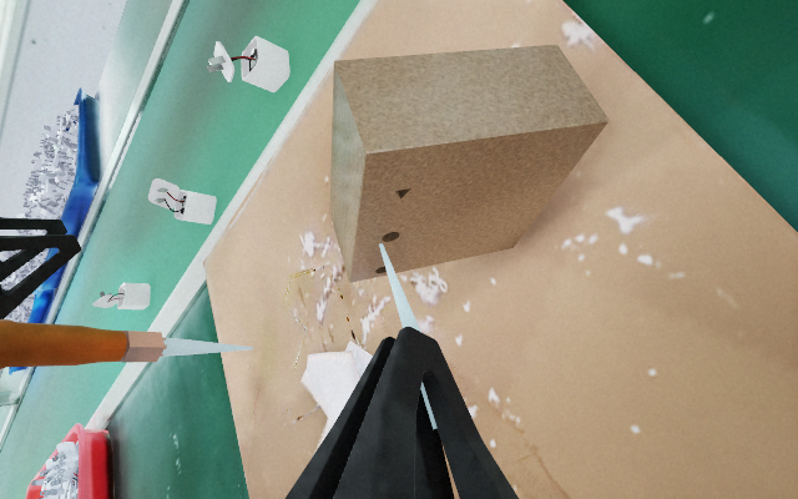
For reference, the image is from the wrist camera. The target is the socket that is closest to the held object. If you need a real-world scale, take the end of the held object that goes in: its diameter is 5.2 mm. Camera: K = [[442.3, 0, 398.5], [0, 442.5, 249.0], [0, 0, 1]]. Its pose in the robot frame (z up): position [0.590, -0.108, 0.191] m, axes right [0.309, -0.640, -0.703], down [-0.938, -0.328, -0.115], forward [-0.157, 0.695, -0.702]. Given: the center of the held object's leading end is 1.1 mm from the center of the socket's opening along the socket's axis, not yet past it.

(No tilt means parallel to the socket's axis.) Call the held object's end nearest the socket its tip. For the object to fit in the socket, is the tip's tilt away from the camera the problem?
No
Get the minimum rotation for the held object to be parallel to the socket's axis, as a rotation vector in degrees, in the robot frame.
[-4, 3, 2]
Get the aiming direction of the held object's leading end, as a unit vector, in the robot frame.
[0.67, 0.74, 0.08]
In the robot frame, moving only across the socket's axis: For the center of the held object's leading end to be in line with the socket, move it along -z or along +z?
-z
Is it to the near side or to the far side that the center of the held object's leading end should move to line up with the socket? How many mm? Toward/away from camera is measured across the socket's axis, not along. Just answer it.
1 mm to the near side
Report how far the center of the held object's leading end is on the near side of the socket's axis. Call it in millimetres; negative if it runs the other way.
-1
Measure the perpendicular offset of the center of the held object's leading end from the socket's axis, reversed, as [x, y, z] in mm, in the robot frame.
[3.0, -2.5, -2.0]
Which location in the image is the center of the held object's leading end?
(380, 244)
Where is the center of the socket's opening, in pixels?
(390, 236)
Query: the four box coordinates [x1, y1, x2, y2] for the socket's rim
[382, 231, 399, 241]
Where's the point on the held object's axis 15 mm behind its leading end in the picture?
(394, 281)
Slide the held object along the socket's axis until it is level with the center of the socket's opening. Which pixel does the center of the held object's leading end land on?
(380, 241)
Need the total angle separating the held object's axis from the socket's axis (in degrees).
5
